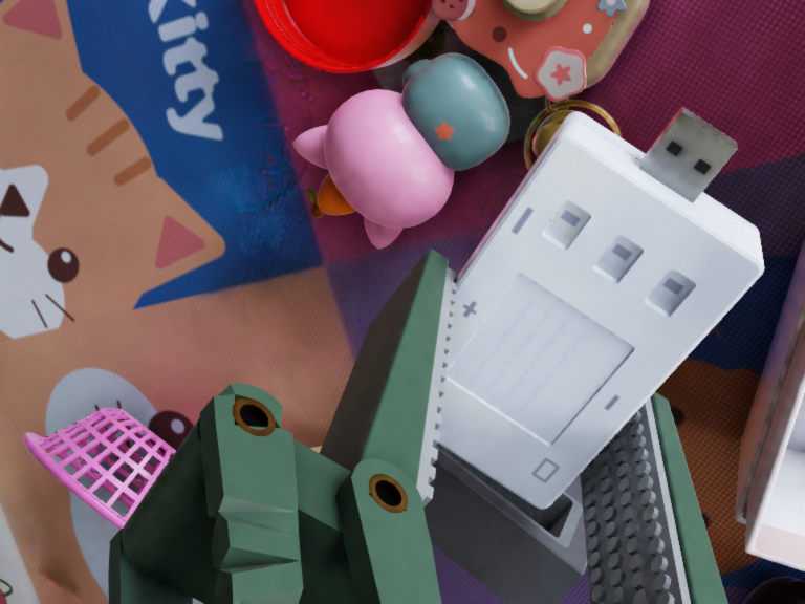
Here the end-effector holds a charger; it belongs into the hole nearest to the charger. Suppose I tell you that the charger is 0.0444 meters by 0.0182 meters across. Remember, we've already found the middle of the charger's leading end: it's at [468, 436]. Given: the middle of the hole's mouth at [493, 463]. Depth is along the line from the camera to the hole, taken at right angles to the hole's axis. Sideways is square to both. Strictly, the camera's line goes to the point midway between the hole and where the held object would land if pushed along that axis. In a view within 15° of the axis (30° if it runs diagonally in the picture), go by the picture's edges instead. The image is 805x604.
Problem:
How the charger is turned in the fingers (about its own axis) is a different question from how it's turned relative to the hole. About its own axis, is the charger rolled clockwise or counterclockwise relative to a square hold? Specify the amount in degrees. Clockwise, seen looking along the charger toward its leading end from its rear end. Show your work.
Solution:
Across its leading end, its midline runs from [387, 382] to [549, 489]
Square in the fingers, that would run from [383, 393] to [550, 477]
So it's rolled about 11° clockwise
Answer: clockwise, 11 degrees

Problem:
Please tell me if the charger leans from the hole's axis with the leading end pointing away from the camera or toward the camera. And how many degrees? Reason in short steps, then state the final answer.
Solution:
If it were straight, the charger would be seen about 60° from end-on
It's seen about 55° from end-on
Its rear end leans 60 - 55 = 5° toward the camera, so its leading end points away from the camera
Answer: away, 5 degrees

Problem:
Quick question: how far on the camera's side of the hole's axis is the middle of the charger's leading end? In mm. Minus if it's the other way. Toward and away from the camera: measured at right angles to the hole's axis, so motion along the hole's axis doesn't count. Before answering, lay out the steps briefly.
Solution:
Leading end at [468, 436], hole at [493, 463]
Gap along the axis ≈ 15.7 mm
Pushed straight in, it lands at [433, 482]
Its miss has a component of 51.9 px toward the camera
Scale that way ≈ 2.19 px/mm
Offset = 51.9 / 2.19 = 23.7 mm
Answer: +23.7

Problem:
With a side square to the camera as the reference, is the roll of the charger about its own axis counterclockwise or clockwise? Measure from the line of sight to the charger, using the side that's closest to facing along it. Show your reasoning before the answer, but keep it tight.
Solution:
Across its leading end, its midline runs from [387, 382] to [549, 489]
Square to the camera, that would run from [393, 375] to [545, 498]
So it's rolled about 10° counterclockwise
Answer: counterclockwise

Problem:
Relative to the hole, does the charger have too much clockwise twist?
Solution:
No.

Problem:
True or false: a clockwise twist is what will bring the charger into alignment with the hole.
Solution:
True

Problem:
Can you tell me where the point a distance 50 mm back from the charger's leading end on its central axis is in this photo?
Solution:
[596, 273]

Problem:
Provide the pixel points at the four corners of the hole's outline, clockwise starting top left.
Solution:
[435, 395], [573, 501], [558, 539], [409, 424]

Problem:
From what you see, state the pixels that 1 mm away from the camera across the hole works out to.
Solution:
2.0

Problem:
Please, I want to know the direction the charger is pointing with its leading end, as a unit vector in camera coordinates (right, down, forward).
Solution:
[-0.47, 0.72, 0.51]
